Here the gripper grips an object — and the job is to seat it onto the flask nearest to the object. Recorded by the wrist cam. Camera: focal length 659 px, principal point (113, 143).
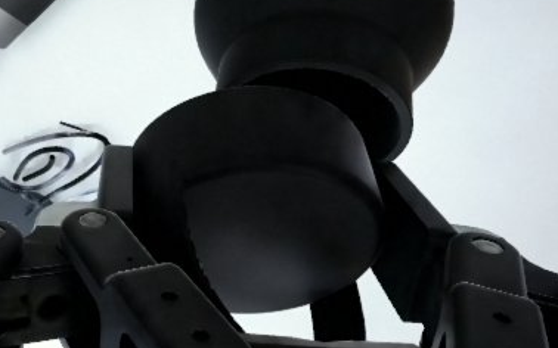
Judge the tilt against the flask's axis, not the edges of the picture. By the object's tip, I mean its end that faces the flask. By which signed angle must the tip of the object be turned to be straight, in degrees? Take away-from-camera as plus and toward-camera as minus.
-7°
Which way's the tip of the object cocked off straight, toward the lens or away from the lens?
Away
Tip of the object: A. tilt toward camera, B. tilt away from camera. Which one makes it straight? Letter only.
A
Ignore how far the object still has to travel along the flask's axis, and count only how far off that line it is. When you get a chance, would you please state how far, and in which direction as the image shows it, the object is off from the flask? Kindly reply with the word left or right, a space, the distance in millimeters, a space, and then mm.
left 15 mm
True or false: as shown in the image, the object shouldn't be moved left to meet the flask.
True
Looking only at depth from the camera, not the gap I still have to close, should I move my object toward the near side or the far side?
Toward the far side.
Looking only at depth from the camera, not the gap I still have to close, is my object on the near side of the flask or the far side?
It's on the near side.
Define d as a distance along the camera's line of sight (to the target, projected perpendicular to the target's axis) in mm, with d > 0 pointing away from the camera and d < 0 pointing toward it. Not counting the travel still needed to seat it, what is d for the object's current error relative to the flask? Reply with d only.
-2
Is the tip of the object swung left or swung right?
It's swung left.
